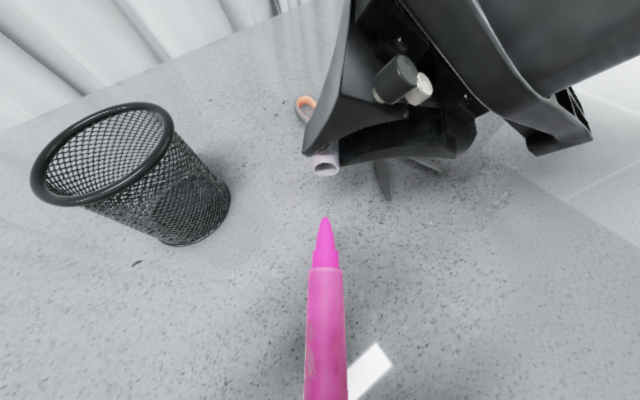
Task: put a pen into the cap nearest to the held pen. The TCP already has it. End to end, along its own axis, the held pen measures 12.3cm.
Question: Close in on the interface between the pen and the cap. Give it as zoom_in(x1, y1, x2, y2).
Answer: zoom_in(220, 130, 380, 290)
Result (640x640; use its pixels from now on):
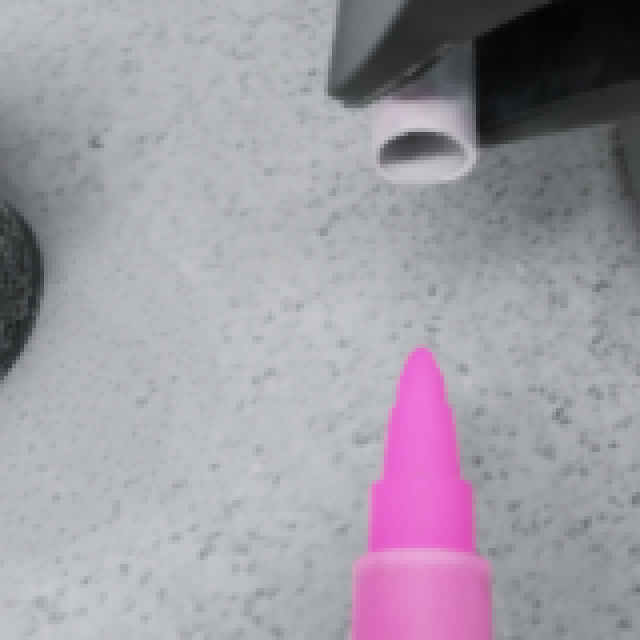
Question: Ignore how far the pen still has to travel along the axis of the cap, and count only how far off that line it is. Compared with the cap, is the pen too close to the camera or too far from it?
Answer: Too close
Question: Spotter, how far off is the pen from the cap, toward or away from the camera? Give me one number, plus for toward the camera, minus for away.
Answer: +3.2 mm
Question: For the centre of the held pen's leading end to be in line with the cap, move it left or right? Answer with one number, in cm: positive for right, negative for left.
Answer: +0.03
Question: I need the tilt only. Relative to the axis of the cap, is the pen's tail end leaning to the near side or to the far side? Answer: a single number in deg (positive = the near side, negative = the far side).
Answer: +2
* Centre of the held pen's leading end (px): (421, 347)
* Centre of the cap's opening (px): (422, 157)
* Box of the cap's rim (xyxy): [378, 130, 466, 181]
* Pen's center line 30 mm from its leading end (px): (421, 610)
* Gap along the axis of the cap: 3.00 cm
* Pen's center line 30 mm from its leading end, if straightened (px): (422, 611)
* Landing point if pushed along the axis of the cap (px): (420, 144)
